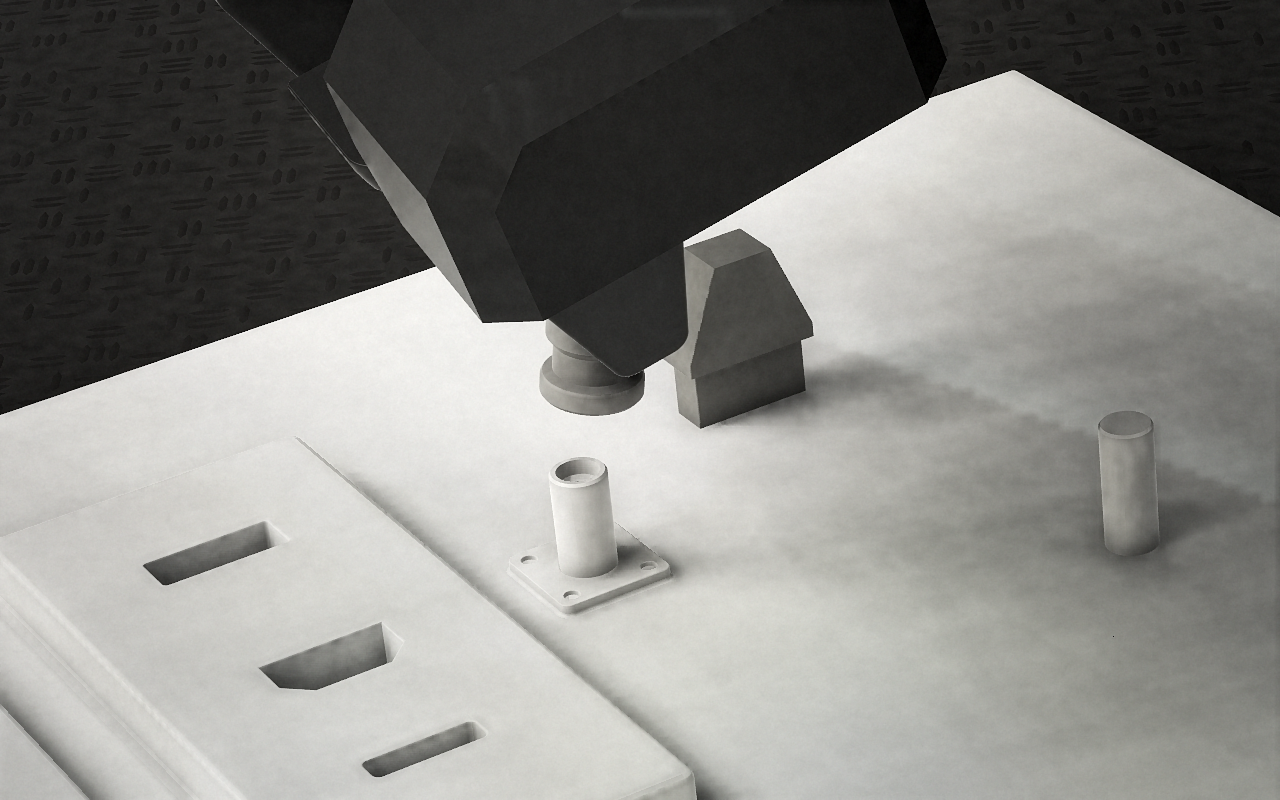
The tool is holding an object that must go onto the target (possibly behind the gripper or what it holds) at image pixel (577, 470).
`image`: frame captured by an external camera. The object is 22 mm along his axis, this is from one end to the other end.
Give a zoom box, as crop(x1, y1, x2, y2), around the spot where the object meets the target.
crop(500, 320, 680, 500)
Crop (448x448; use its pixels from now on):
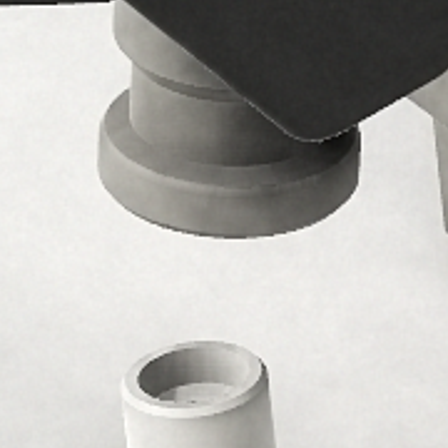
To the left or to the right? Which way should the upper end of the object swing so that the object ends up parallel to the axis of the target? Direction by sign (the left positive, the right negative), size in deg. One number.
8
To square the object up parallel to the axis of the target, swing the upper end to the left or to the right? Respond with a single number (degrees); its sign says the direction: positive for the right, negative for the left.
-8
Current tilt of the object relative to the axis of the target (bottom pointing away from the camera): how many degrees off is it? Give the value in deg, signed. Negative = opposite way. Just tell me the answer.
1
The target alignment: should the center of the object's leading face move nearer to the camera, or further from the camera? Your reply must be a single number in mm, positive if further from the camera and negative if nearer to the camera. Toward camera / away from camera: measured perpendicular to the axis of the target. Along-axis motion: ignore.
-1
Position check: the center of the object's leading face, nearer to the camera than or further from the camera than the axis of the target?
Further
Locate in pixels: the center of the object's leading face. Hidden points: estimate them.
(228,178)
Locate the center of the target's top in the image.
(193,374)
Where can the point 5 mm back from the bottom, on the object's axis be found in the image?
(231,99)
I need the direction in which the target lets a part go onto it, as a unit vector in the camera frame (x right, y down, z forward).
[0.10, 0.88, 0.47]
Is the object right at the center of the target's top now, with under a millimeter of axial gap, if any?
No
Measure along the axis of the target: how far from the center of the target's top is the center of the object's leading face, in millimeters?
11 mm
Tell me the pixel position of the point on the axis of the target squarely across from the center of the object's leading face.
(171,194)
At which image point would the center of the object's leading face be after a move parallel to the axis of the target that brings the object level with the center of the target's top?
(249,358)
